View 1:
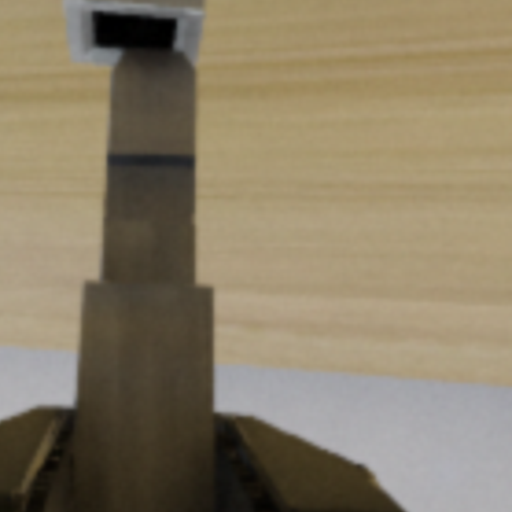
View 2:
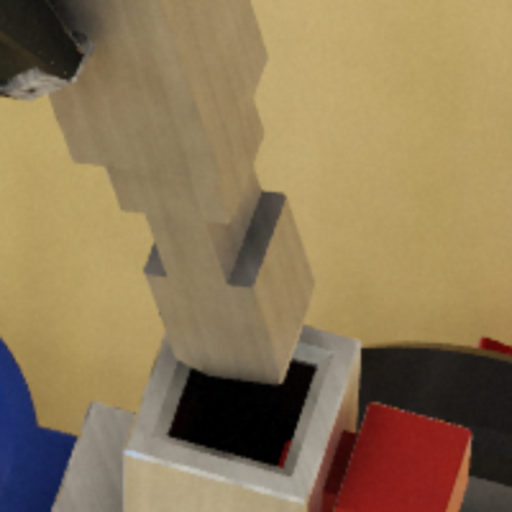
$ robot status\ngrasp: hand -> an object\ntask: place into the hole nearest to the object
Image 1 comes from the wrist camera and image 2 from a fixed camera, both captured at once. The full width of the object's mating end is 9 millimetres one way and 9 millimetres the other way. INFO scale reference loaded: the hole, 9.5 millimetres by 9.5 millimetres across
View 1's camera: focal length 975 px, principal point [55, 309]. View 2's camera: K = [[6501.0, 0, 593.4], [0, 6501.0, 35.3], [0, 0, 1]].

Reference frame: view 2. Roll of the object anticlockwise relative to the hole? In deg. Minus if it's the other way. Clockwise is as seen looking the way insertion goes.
0.5

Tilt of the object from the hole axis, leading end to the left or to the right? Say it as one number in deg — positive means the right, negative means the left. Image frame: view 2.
13.0

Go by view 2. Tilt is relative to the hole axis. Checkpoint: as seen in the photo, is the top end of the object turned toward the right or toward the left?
left

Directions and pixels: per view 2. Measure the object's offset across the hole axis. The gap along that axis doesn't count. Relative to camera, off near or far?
Far

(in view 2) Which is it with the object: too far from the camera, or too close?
Too far from the camera, 3 mm.

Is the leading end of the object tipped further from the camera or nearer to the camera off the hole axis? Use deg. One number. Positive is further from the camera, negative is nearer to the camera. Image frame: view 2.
-9.4

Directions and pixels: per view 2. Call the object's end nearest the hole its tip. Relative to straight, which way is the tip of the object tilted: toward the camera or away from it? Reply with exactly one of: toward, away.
toward

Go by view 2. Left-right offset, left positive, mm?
-1 mm

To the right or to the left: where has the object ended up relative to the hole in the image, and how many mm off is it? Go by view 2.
To the right, 1 mm

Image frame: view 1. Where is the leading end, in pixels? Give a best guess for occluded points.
[153, 67]

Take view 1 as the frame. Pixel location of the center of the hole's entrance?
[132, 39]

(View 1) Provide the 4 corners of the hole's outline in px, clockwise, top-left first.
[85, 12], [180, 21], [175, 65], [88, 55]

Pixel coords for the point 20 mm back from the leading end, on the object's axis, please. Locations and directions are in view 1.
[148, 220]

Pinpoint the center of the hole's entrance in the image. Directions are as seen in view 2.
[242, 394]

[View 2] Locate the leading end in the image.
[255, 349]

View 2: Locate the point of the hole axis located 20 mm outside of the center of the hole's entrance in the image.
[246, 275]

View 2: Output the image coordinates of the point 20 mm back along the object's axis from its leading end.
[201, 194]

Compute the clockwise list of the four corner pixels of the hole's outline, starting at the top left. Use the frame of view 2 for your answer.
[199, 321], [324, 356], [286, 469], [160, 433]

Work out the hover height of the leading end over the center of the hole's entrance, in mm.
3 mm

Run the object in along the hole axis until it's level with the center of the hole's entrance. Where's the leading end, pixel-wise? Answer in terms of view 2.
[255, 366]

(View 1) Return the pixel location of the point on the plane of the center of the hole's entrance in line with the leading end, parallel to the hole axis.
[156, 43]

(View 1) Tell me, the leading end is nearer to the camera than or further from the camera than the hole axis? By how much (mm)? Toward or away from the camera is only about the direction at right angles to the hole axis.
0 mm
